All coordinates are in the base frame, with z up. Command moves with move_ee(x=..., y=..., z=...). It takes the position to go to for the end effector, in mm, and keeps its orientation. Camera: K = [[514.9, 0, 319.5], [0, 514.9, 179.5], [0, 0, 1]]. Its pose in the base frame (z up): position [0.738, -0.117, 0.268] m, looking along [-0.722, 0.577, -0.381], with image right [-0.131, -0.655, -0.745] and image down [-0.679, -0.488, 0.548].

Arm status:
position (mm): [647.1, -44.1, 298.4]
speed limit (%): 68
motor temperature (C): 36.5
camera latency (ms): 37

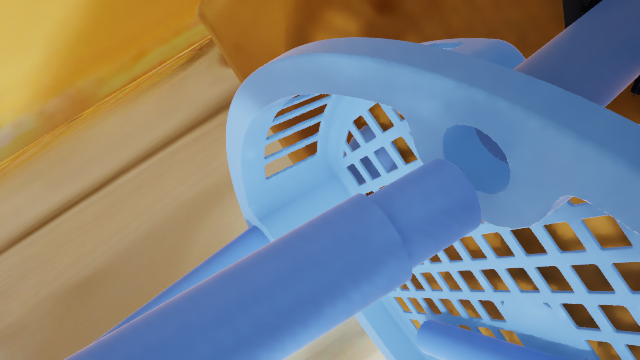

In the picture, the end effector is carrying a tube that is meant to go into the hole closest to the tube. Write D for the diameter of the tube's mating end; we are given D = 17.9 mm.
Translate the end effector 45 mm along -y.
move_ee(x=647.1, y=-89.1, z=298.4)
